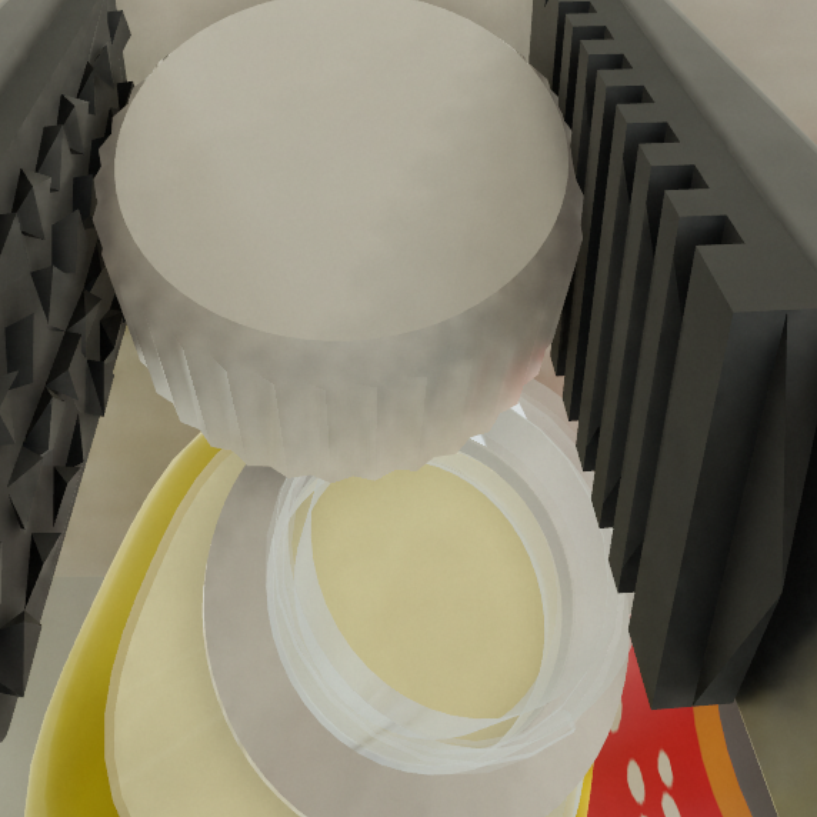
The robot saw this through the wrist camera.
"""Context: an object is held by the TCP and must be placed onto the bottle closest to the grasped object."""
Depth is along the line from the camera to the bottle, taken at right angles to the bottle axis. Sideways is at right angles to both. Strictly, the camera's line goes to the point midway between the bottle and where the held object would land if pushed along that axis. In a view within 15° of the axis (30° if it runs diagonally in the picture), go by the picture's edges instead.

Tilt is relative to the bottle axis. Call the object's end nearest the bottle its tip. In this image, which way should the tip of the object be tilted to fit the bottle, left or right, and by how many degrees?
Left, 10 degrees
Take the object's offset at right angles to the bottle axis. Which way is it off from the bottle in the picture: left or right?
Left
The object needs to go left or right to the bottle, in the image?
Right
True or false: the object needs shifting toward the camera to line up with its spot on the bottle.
True
